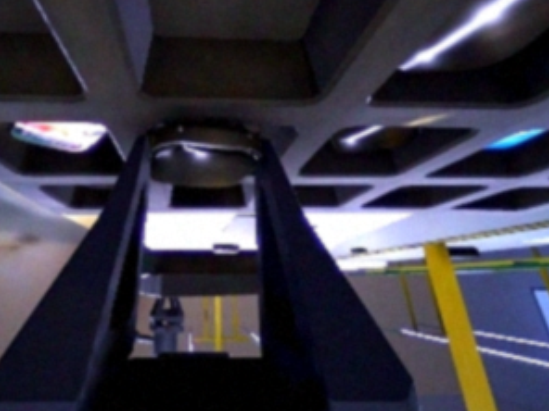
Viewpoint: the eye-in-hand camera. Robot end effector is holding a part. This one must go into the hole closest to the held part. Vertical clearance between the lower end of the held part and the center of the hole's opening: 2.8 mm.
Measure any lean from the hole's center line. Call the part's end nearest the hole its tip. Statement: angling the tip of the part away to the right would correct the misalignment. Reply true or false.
false

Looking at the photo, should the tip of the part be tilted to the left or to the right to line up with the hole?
To the left.

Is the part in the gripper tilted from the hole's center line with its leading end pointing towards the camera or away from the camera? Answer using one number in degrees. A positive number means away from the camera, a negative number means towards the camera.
-1.0

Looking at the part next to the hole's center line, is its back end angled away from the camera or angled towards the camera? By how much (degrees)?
Away, 1.0°

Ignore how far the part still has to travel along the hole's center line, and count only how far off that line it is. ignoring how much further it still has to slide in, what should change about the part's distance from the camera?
make it farther

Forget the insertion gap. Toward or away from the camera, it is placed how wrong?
Too much toward the camera

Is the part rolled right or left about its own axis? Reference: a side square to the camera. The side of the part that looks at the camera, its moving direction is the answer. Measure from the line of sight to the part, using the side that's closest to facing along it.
Right

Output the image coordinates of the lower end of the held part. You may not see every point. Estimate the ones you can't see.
(201, 144)

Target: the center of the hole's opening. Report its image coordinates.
(218, 155)

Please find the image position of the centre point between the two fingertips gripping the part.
(204, 142)

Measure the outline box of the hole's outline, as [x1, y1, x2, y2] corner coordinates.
[145, 124, 304, 176]

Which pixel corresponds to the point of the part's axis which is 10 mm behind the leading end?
(200, 167)

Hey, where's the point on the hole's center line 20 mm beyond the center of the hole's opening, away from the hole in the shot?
(219, 197)

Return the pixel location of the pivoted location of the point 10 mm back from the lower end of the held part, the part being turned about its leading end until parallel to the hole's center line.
(201, 166)

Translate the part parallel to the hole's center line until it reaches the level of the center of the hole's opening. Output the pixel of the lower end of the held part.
(201, 138)

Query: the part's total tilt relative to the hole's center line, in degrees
1.9°
